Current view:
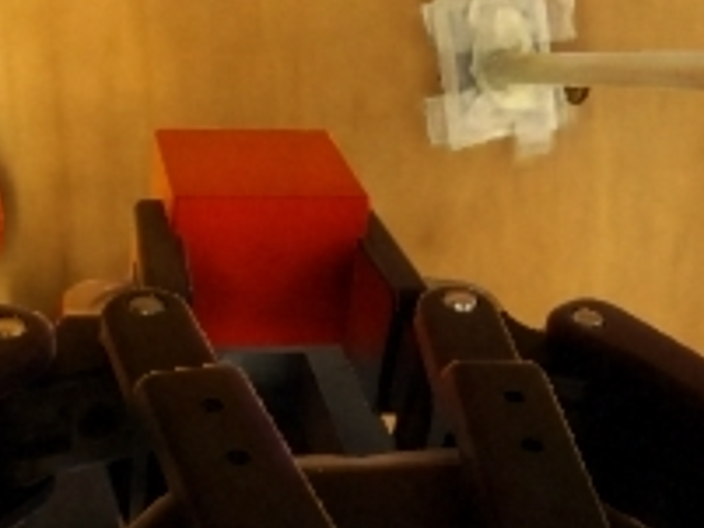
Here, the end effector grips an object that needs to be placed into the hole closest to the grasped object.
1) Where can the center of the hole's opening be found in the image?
[234, 407]
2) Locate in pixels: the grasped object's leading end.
[245, 300]
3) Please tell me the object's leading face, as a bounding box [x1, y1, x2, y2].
[149, 259, 354, 350]
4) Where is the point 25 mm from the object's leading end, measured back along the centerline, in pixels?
[256, 176]
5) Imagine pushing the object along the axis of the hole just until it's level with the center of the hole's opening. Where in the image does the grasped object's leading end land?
[237, 376]
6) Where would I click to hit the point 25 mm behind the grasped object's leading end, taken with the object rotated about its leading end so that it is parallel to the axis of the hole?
[256, 176]
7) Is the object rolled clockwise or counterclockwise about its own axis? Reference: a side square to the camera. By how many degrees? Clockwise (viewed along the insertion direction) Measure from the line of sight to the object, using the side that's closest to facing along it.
Counterclockwise, 12°
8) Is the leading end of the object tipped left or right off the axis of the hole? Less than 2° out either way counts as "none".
none
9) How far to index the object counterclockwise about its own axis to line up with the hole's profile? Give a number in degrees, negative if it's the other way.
+2
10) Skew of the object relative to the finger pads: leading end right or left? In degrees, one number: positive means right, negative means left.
0
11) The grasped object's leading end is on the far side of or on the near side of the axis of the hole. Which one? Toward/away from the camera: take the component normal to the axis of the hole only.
Far side
